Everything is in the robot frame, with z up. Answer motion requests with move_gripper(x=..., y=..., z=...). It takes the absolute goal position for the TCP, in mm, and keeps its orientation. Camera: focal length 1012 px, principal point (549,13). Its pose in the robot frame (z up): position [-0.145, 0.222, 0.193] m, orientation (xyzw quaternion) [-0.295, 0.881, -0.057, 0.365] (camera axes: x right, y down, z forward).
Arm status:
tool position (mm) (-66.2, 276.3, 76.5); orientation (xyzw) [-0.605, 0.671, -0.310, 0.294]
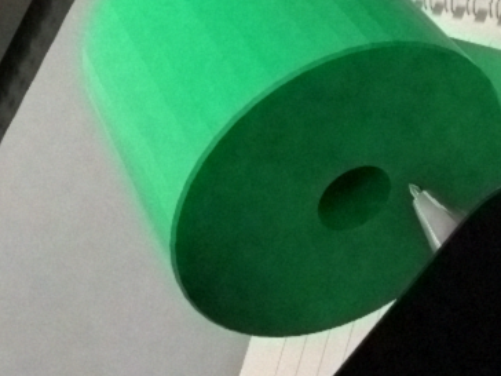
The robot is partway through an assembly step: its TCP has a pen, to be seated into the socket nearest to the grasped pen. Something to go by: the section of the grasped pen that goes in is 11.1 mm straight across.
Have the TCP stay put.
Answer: move_gripper(x=-66.2, y=276.3, z=76.5)

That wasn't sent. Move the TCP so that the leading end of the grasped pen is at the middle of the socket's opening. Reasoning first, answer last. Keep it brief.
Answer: Now at (-66.2, 276.3, 76.5)
Move by (4.7, 7.1, 3.5)
x: -66.2 + 4.7 = -61.5
y: 276.3 + 7.1 = 283.4
z: 76.5 + 3.5 = 80.0
Answer: move_gripper(x=-61.5, y=283.4, z=80.0)
